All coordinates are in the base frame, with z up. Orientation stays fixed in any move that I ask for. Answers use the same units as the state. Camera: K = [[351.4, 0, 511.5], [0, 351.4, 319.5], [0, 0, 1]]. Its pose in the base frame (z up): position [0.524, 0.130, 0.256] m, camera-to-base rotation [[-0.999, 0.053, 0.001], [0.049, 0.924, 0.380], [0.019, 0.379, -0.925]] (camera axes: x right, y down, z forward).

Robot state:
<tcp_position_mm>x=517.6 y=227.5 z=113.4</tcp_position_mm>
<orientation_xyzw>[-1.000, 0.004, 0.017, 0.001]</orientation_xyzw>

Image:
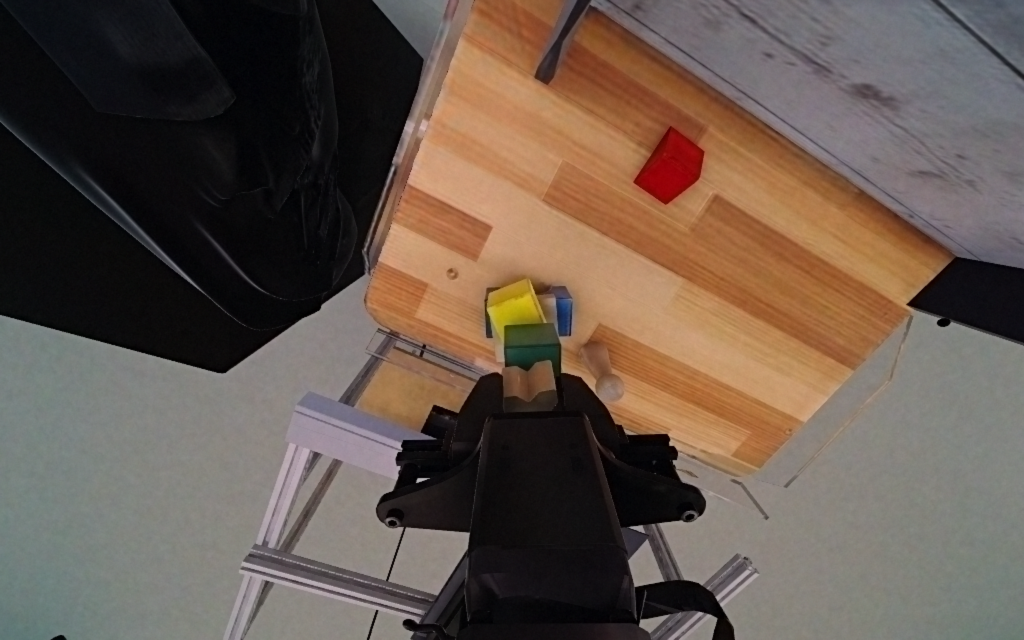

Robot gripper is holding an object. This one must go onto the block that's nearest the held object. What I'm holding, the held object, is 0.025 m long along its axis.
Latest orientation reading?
[-1.000, 0.004, 0.017, 0.001]

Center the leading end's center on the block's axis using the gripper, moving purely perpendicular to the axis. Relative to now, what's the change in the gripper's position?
x=-2.3 y=-3.0 z=0.0
